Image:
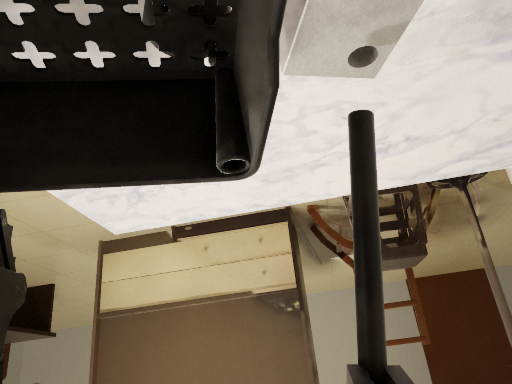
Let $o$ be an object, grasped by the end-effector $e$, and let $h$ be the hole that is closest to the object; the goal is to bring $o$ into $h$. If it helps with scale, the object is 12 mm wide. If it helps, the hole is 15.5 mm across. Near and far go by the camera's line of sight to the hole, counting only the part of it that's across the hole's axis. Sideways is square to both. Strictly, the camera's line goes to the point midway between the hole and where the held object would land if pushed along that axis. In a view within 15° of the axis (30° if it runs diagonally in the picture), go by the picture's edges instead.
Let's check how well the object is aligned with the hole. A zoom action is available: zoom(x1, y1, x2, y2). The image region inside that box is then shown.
zoom(250, 0, 490, 240)
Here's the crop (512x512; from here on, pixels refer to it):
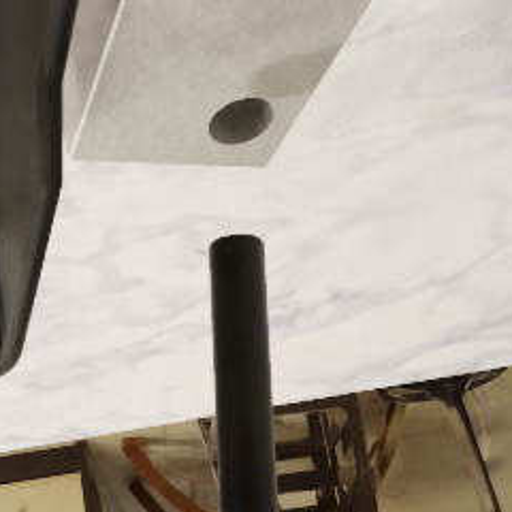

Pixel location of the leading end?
[235, 243]

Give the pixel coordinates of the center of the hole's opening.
[240, 122]

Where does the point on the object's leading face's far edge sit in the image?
[239, 252]

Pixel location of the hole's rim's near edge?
[235, 100]

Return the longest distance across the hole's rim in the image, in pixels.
69

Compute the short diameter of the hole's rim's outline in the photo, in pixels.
42

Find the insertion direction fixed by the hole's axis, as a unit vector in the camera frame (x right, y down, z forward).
[-0.10, -0.90, 0.42]

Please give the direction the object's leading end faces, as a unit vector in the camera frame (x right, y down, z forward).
[0.00, -0.98, 0.18]

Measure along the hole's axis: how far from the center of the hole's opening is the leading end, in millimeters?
35.5 mm

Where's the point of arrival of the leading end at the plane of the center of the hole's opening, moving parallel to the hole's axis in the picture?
[204, 122]

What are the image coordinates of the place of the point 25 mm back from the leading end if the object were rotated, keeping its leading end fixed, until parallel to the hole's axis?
[260, 340]

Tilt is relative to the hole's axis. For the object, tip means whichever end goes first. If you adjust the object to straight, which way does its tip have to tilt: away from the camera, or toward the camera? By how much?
Away from the camera, 12 degrees

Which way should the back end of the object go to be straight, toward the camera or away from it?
Toward the camera, by 12°.

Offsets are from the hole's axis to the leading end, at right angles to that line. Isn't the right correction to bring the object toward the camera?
No

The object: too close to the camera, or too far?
Too close
